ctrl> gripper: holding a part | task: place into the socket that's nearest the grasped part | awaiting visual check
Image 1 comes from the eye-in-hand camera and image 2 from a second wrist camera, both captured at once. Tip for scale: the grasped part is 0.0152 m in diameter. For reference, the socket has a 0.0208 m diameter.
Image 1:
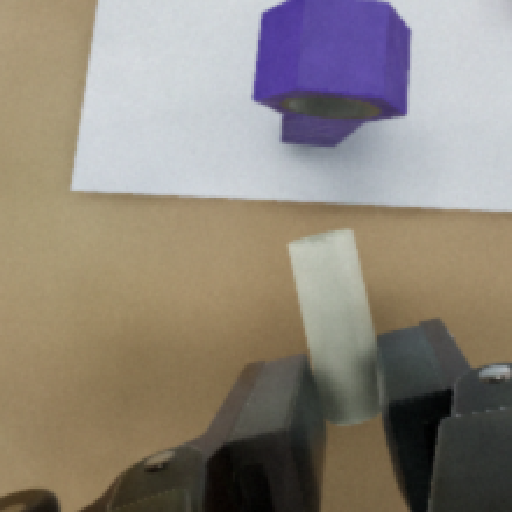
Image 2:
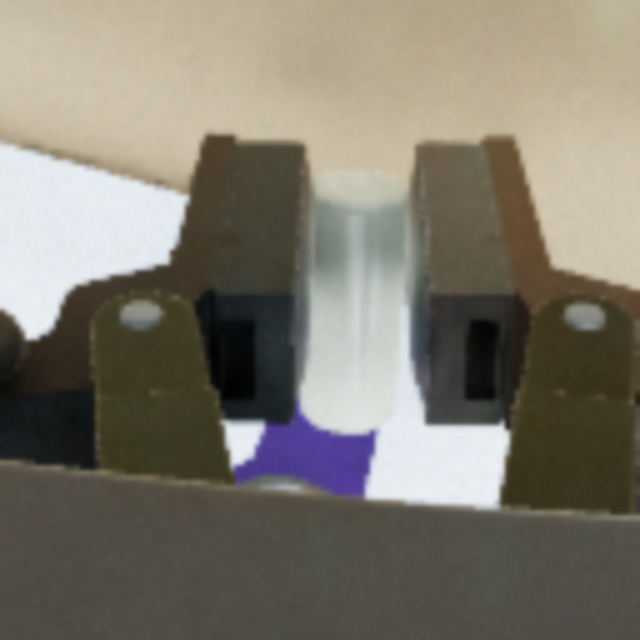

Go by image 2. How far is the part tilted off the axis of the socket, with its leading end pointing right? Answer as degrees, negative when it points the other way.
+18

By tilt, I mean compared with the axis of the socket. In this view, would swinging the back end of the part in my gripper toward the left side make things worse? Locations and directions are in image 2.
Yes

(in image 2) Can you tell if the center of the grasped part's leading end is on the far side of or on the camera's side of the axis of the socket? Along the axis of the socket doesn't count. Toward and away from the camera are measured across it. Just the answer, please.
Camera's side

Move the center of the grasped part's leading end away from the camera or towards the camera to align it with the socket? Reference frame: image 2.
Away

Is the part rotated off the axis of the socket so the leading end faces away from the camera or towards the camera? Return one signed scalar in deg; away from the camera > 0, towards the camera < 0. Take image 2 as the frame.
-3
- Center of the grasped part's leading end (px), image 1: [320, 237]
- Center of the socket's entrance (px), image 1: [330, 108]
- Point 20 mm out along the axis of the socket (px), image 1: [324, 190]
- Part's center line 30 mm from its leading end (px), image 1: [348, 370]
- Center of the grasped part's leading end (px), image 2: [348, 408]
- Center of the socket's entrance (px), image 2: [293, 525]
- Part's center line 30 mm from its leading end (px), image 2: [356, 240]
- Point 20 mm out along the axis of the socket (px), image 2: [328, 446]
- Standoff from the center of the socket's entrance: 30.8 mm
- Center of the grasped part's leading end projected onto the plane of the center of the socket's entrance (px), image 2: [292, 533]
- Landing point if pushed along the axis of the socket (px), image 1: [330, 106]

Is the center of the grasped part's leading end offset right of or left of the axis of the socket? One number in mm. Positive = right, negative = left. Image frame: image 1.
-0.1

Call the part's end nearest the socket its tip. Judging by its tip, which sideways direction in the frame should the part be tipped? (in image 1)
Right
